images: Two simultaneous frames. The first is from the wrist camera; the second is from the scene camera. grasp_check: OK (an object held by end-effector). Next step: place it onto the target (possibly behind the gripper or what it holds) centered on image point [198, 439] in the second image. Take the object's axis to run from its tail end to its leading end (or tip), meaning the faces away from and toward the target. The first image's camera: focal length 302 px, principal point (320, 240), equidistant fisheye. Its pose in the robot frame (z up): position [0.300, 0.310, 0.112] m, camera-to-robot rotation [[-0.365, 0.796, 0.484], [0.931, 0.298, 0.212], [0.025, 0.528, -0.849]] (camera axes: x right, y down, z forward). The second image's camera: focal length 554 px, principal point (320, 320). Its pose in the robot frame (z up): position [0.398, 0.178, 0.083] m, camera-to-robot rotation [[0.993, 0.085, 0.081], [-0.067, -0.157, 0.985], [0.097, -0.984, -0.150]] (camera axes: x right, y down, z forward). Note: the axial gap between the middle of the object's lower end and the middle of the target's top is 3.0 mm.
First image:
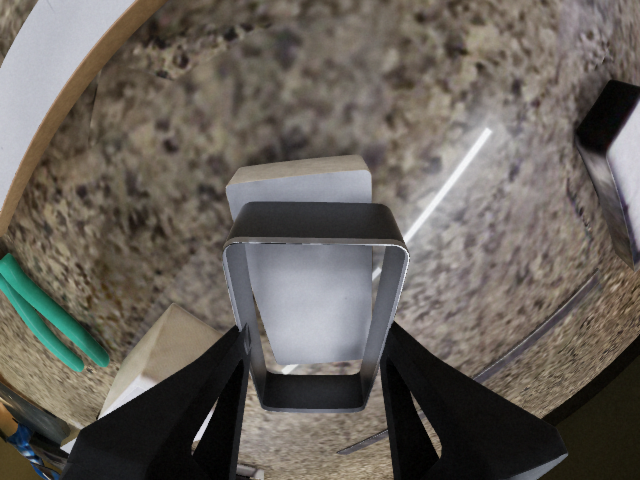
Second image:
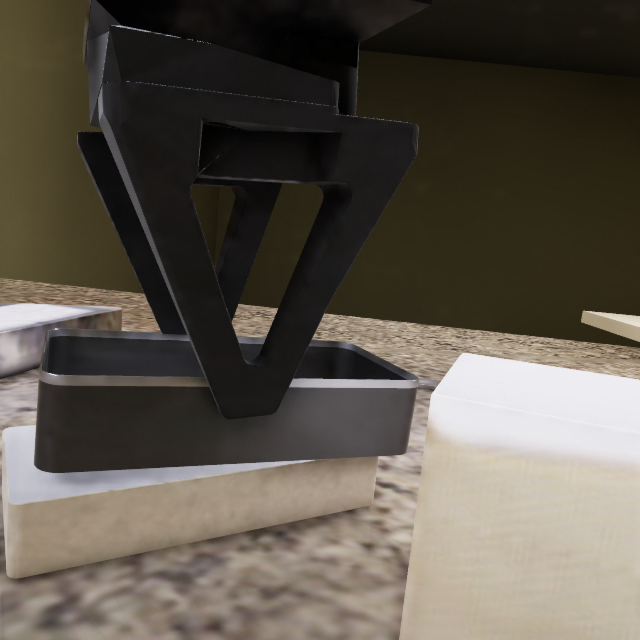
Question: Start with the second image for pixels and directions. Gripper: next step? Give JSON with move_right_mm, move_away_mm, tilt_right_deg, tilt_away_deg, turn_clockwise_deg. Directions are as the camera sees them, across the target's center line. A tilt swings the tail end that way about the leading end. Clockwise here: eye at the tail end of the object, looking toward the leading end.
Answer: {"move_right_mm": -8.3, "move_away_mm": -2.9, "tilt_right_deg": -2, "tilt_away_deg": 0, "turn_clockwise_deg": -7}

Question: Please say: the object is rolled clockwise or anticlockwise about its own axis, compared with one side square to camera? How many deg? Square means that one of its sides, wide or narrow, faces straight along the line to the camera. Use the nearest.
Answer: Anticlockwise, 17°

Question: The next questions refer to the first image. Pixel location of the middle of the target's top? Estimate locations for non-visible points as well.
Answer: (312, 293)

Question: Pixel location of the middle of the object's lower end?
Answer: (314, 313)

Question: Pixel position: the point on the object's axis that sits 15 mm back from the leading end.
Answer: (313, 341)

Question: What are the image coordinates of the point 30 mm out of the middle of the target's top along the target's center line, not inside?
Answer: (313, 351)

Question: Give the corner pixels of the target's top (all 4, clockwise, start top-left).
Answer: (222, 183), (373, 167), (370, 359), (276, 365)

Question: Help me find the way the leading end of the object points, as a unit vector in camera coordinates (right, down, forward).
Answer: [-0.01, -0.55, 0.83]

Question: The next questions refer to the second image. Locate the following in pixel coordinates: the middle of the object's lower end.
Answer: (227, 427)

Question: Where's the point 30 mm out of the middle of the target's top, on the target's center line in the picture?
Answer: (205, 342)

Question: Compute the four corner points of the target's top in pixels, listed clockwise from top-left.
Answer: (1, 426), (306, 402), (384, 451), (5, 506)

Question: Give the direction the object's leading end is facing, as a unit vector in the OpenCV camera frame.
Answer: [-0.13, 0.98, 0.15]

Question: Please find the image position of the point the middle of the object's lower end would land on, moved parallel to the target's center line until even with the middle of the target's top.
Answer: (226, 436)

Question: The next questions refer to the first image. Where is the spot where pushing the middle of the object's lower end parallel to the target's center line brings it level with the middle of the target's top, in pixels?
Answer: (314, 308)

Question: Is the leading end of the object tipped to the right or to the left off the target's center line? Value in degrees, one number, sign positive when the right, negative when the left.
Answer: 1
